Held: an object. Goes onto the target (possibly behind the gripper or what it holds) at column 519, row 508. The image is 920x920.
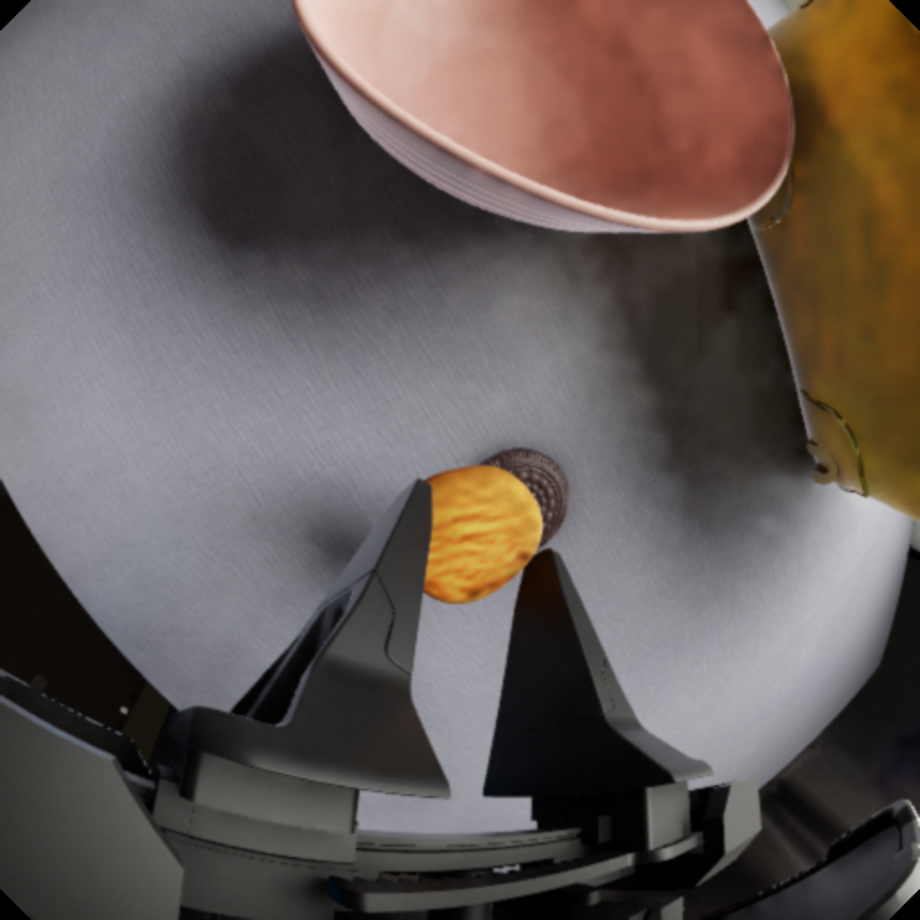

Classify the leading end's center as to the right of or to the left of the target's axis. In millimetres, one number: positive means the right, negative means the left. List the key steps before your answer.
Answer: Leading end at (465, 533), target at (519, 508)
Gap along the axis ≈ 31.4 mm
Pushed straight on, it lands at (445, 498)
Its miss has a component of 74.2 px to the left
Scale that way ≈ 2.67 px/mm
Offset = 74.2 / 2.67 = 27.8 mm
So: -27.8
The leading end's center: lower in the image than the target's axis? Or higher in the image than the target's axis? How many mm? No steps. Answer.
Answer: Higher, 6.4 mm
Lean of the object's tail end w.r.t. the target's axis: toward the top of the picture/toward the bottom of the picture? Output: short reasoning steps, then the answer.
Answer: Leading end at (465, 533)
10 mm back along its center line: (475, 552)
If it were straight, that would be at (473, 548)
The difference has a component of 4.1 px toward the bottom of the picture
At about 3.34 px/mm, that's 4.1 / 3.34 = 1.2 mm
Its tail end leans asin(1.2 / 10) = 7° that way, so its leading end points toward the top of the picture
So: Down
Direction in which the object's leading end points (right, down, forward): [-0.26, -0.36, 0.90]
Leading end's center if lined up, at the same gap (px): (552, 543)
